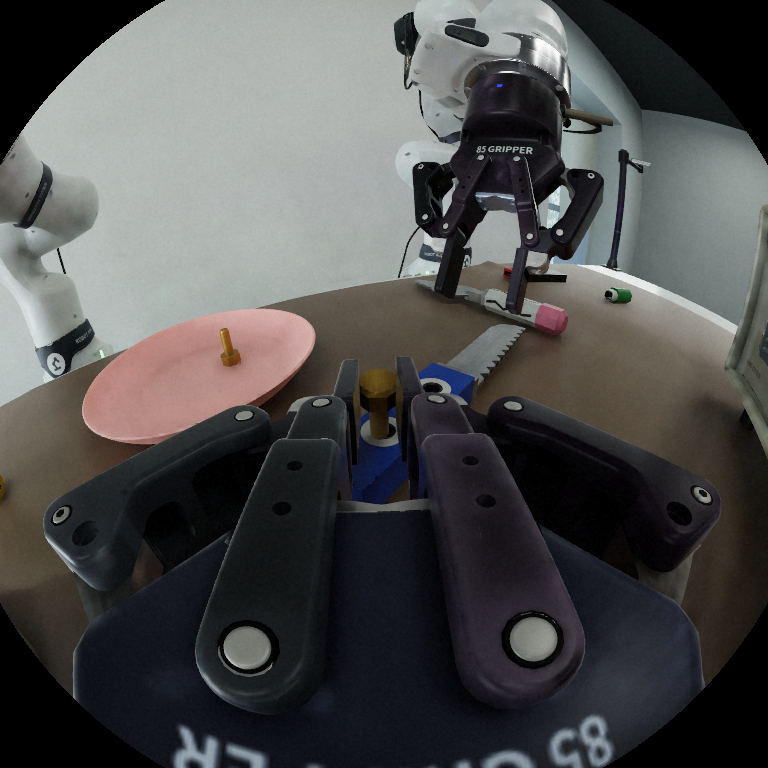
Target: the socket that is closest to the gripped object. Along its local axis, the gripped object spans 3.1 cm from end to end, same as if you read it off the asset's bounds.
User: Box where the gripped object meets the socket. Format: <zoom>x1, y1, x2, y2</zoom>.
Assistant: <zoom>320, 370, 430, 480</zoom>
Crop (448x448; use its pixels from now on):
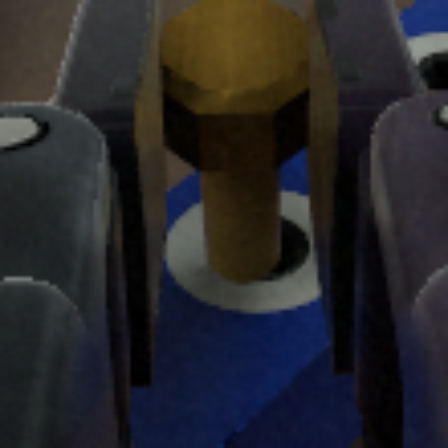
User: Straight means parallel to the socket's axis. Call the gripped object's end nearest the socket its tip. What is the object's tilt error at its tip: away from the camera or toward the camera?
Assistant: The tip is off by 8° away from the camera.
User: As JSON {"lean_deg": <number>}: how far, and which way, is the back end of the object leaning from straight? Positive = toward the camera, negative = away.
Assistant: {"lean_deg": 8}
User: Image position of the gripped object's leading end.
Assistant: (243, 263)
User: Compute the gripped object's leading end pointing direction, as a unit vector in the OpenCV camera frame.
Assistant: [0.02, 0.76, 0.64]
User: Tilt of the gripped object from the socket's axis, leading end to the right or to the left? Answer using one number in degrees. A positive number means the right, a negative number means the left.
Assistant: 0
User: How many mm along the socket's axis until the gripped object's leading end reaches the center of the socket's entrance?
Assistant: 2.6 mm
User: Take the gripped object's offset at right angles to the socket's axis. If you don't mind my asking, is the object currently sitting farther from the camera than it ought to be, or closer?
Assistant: closer
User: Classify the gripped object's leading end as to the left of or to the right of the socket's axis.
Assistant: left
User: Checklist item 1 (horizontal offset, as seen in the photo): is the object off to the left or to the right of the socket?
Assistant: Left
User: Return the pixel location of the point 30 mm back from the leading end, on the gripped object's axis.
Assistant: (234, 47)
